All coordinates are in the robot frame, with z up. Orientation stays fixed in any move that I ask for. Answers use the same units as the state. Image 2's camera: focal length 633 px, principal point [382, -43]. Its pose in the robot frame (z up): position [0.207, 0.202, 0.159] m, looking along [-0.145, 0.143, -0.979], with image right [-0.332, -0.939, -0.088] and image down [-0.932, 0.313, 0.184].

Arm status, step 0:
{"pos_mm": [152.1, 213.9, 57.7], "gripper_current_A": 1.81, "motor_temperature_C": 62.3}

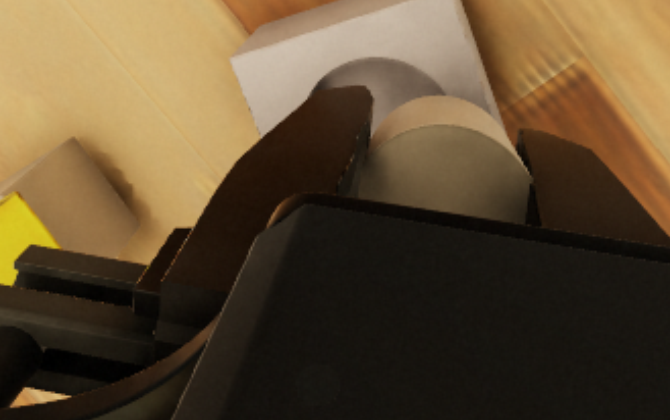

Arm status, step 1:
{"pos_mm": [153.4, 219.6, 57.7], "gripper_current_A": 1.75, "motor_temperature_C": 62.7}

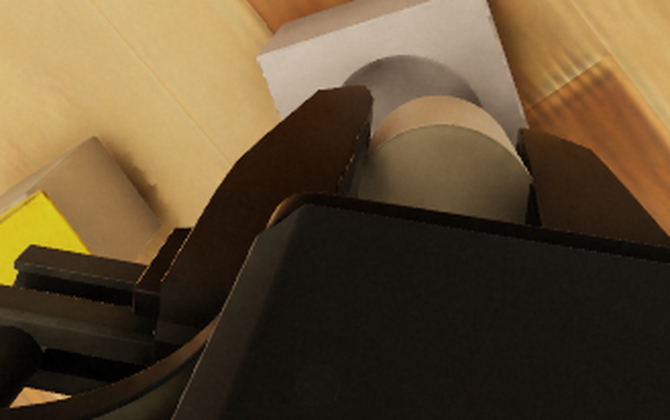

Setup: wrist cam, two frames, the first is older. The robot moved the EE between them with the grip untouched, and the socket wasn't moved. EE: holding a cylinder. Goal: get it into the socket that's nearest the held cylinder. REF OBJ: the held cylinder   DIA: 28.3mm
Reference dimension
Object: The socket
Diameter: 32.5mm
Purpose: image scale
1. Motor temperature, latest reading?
62.7 C
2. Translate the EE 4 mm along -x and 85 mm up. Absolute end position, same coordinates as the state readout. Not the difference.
[149.4, 219.6, 142.7]
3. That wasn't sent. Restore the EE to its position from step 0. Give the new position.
[152.1, 213.9, 57.7]
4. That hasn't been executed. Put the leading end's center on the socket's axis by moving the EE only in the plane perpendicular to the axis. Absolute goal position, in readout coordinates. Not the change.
[157.7, 225.4, 57.7]
